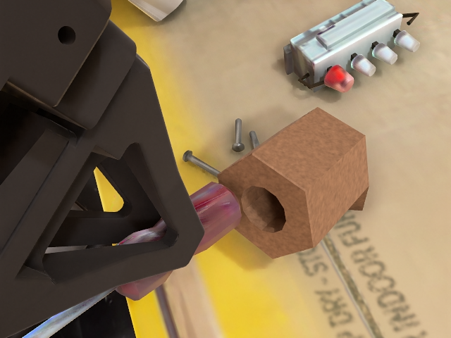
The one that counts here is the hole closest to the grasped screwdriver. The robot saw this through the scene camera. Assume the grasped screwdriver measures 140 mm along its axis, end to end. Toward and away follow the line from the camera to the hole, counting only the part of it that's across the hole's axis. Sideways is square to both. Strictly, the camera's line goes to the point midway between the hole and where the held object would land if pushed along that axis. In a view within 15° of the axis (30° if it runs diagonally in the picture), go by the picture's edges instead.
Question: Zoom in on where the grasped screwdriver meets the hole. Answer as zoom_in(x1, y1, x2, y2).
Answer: zoom_in(170, 120, 320, 270)
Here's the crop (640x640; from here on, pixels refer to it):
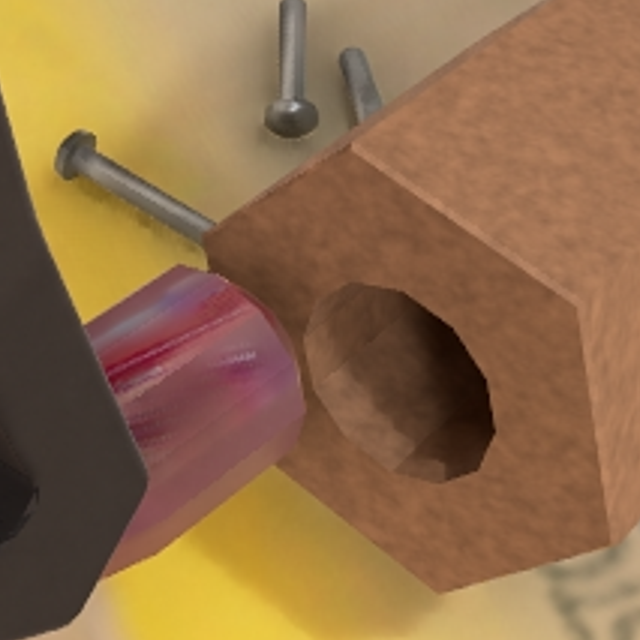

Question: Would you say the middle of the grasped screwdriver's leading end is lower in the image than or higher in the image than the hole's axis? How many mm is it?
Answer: 11.8 mm higher

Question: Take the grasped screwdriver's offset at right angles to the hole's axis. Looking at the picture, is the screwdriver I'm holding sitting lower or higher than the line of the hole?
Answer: higher

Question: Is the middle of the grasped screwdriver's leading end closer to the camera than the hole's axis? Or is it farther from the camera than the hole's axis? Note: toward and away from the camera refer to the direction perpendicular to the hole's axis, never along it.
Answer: farther

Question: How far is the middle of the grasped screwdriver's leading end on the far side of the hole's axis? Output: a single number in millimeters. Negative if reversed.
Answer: 7.8

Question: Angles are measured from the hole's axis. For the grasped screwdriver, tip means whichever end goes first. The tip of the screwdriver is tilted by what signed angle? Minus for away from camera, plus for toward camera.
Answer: +5.7°

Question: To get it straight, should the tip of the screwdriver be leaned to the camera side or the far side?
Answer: Lean it 5.7° to the far side.

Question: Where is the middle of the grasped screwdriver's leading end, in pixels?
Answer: (252, 341)

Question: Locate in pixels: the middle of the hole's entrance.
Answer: (396, 384)

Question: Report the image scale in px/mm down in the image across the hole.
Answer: 10.8

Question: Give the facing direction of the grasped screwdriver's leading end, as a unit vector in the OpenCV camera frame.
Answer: [0.69, -0.45, 0.56]

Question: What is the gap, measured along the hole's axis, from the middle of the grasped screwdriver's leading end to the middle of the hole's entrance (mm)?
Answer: 3.7

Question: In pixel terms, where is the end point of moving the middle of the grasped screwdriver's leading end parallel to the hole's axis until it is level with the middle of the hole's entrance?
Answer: (276, 322)

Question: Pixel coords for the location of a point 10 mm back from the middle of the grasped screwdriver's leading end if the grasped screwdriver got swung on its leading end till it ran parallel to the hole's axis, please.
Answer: (185, 393)

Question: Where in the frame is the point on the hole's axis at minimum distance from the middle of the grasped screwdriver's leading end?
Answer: (373, 404)

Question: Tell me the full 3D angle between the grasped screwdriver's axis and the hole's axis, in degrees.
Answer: 6.2
